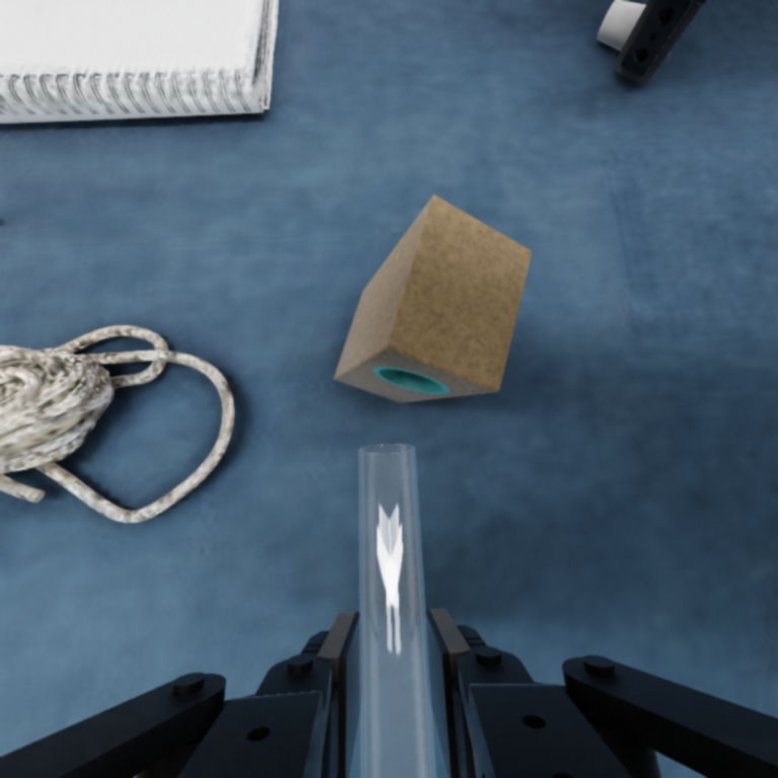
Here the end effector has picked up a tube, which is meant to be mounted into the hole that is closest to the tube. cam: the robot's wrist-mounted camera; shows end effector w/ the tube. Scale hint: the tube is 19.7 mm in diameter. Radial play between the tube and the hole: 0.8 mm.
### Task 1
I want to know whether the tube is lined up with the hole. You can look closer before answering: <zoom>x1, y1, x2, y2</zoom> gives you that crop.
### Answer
<zoom>140, 290, 600, 750</zoom>
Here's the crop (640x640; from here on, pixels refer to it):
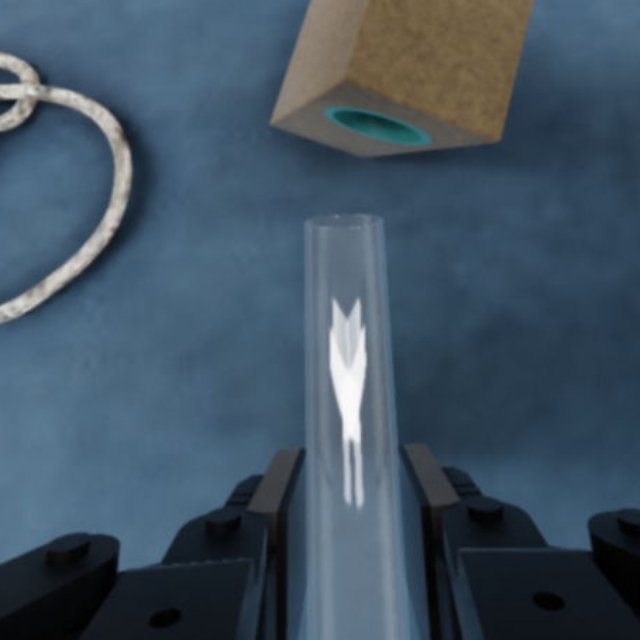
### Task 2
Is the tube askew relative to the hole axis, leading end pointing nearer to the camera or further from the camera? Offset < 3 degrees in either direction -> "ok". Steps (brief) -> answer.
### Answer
If it were straight, the tube would be seen about 89° from end-on
It's seen about 80° from end-on
Its tail end leans 89 - 80 = 9° nearer to the camera, so its leading end points further from the camera
Final answer: Further
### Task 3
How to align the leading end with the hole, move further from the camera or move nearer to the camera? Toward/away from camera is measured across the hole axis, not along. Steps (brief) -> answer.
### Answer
Leading end at (343, 220), hole at (376, 127)
Gap along the axis ≈ 22.4 mm
Pushed straight in, it lands at (368, 136)
Its miss has a component of 11.4 px further from the camera
Scale that way ≈ 0.85 px/mm
Offset = 11.4 / 0.85 = 13.4 mm
Final answer: Nearer
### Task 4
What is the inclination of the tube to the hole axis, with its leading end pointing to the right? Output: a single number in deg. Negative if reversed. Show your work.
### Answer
Leading end at (343, 220)
50 mm back along its center line: (352, 454)
If it were straight, that would be at (282, 431)
The difference has a component of 70.7 px to the right
At about 4.51 px/mm, that's 70.7 / 4.51 = 15.7 mm
Its tail end leans asin(15.7 / 50) = 18° that way, so its leading end points to the left
Final answer: -18
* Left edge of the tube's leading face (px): (304, 221)
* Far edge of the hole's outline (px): (374, 136)
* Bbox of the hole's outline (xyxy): [332, 110, 421, 142]
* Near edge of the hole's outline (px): (380, 116)
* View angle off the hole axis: 77 degrees
